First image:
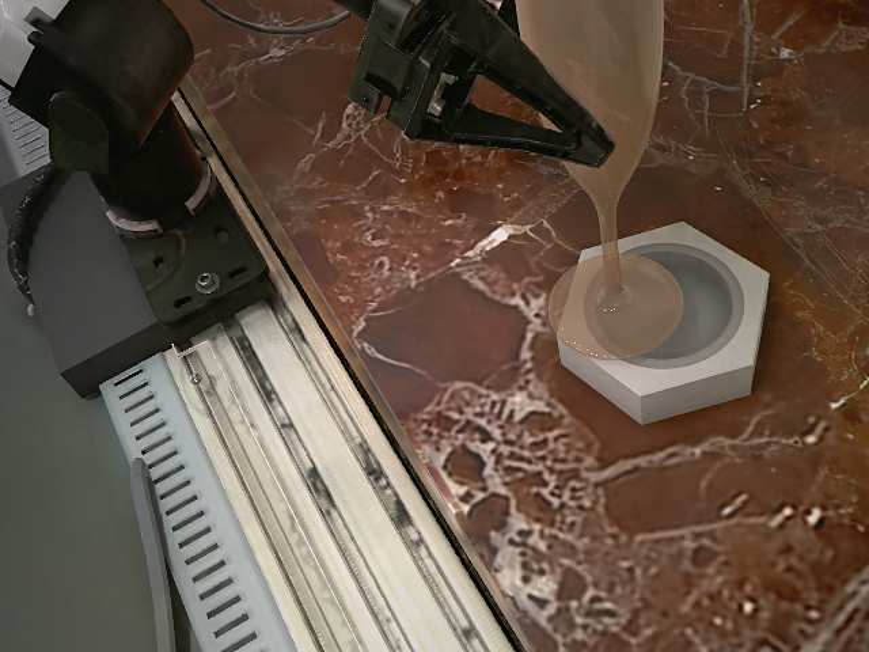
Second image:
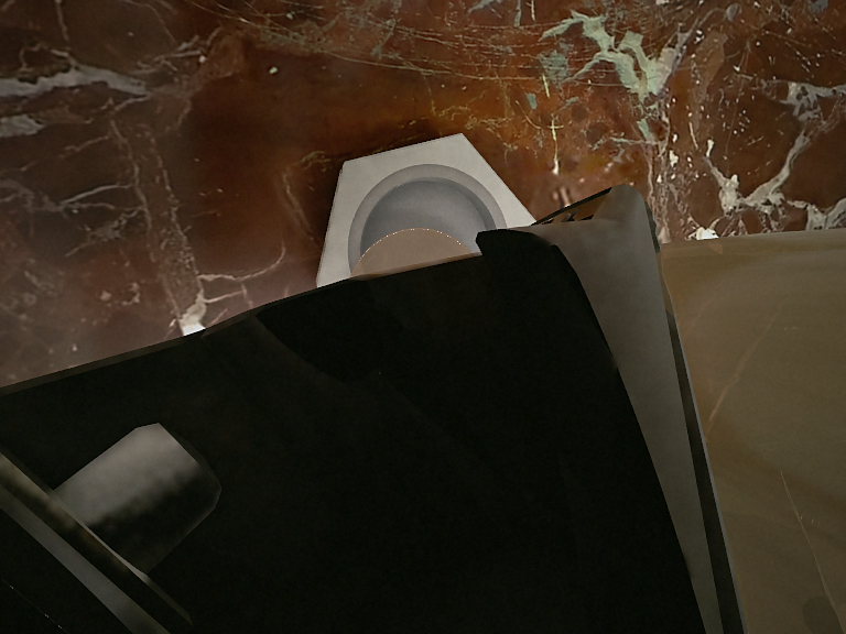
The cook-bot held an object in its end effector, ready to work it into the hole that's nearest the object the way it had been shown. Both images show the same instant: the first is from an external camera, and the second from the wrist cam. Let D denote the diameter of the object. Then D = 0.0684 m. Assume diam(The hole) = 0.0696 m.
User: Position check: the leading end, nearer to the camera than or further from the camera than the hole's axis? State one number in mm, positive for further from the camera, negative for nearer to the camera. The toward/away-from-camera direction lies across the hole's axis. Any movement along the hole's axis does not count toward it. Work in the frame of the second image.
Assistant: -1.3

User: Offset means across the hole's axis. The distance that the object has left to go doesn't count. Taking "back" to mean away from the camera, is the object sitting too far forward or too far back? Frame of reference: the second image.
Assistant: too far forward

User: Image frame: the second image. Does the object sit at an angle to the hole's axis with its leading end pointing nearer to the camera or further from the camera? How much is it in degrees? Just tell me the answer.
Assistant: Further, 1°
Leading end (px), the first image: (615, 306)
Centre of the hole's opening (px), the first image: (662, 303)
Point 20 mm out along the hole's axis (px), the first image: (662, 279)
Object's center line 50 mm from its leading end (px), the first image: (609, 242)
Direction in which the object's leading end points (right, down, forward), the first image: [0.19, 0.60, 0.78]
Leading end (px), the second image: (418, 301)
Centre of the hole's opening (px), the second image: (432, 252)
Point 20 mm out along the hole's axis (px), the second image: (445, 253)
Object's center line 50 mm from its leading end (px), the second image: (449, 318)
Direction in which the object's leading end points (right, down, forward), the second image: [-0.23, -0.16, 0.96]
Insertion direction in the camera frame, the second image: [-0.25, -0.17, 0.95]
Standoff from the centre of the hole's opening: 5.5 mm
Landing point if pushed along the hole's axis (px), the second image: (416, 299)
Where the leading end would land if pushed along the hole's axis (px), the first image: (615, 312)

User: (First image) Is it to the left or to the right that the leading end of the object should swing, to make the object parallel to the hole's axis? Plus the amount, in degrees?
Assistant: 0°

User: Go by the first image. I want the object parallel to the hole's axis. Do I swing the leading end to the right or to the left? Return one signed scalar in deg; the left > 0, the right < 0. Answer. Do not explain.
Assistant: 0
